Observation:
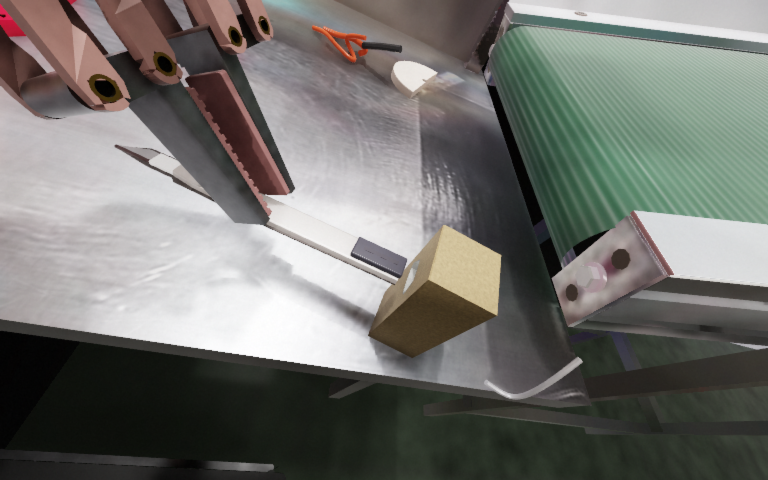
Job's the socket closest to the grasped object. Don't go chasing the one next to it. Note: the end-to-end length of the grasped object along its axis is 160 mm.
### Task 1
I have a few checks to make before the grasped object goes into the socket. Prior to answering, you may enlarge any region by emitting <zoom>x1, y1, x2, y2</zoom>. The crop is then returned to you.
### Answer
<zoom>290, 170, 440, 320</zoom>
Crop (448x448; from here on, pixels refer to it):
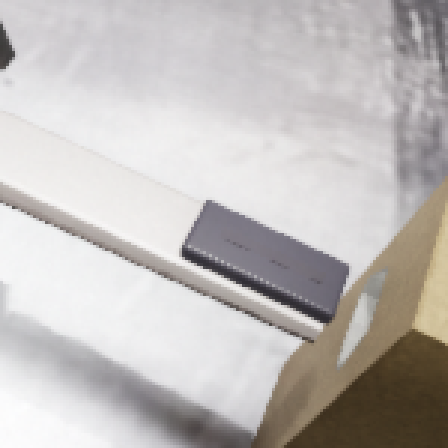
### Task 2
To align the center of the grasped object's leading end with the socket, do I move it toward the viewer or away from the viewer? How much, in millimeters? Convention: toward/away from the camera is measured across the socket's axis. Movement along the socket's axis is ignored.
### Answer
Hard to tell from this view: probably between 6.0 mm toward and 5.0 mm away. I'd look again from closer, or from another side.
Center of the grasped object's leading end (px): (336, 301)
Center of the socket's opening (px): (363, 313)
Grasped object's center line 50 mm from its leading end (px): (74, 179)
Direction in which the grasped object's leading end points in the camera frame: [0.91, 0.42, 0.02]
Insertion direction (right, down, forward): [0.88, 0.47, 0.07]
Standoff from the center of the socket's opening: 5.2 mm
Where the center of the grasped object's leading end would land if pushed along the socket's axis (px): (362, 315)
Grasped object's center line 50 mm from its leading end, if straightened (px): (78, 166)
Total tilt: 4°
